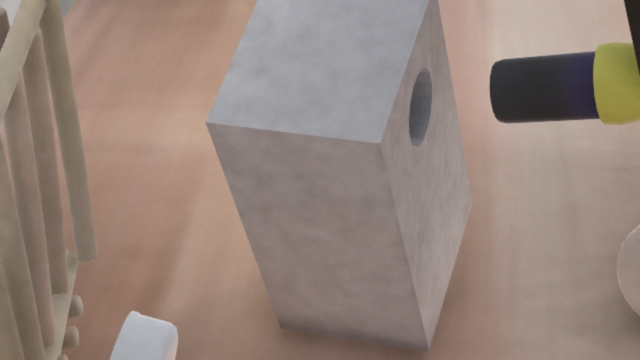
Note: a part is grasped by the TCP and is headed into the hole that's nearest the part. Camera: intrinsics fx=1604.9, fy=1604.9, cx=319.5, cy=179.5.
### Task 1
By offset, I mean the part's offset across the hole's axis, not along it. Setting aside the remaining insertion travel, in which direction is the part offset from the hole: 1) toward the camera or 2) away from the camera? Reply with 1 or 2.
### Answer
1

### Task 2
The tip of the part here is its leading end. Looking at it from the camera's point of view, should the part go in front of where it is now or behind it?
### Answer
behind

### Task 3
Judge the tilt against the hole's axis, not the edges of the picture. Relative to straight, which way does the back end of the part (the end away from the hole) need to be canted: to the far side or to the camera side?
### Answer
Far side

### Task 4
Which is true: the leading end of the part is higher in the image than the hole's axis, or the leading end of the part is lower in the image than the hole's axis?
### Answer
Higher

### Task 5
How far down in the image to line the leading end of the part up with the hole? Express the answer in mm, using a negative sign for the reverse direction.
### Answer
5.4
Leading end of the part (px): (499, 91)
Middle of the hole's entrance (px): (420, 107)
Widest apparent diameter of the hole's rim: 81 px
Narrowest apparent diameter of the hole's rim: 21 px
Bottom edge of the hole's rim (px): (416, 148)
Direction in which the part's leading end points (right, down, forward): [-0.91, 0.05, 0.41]
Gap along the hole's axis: 17.7 mm
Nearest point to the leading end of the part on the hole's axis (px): (499, 116)
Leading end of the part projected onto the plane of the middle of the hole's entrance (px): (420, 83)
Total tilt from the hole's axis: 11 degrees
